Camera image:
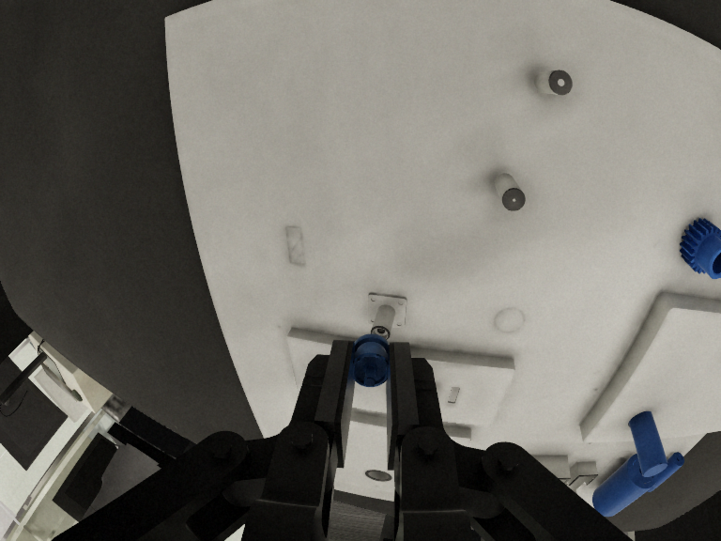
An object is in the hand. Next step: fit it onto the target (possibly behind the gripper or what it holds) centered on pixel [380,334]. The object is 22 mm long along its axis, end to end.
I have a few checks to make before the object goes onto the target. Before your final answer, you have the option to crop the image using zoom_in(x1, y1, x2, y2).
zoom_in(260, 250, 440, 430)
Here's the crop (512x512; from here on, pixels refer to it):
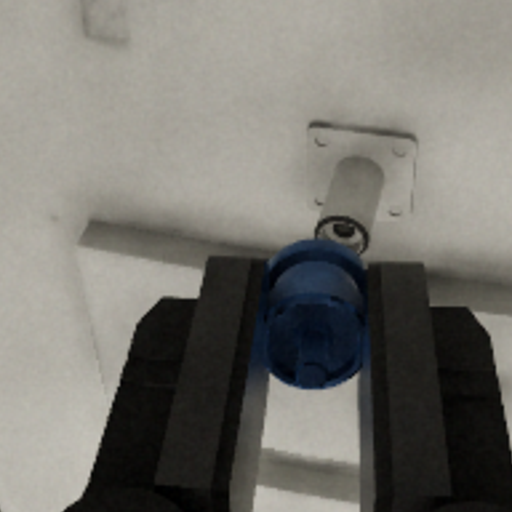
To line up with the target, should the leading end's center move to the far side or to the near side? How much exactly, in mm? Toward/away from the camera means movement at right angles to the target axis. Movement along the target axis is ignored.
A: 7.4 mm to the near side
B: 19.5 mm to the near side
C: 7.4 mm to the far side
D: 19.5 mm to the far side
C
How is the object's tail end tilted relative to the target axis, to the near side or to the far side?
Near side
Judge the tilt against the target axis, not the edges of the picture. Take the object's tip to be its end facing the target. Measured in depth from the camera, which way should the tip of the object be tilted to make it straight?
Toward the camera
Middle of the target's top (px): [340, 239]
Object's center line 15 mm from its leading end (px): [312, 343]
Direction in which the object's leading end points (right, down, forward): [0.06, -0.22, 0.97]
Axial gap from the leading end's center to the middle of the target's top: 17.8 mm
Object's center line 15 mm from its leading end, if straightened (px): [289, 372]
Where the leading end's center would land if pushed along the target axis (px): [342, 201]
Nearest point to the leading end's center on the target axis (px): [315, 325]
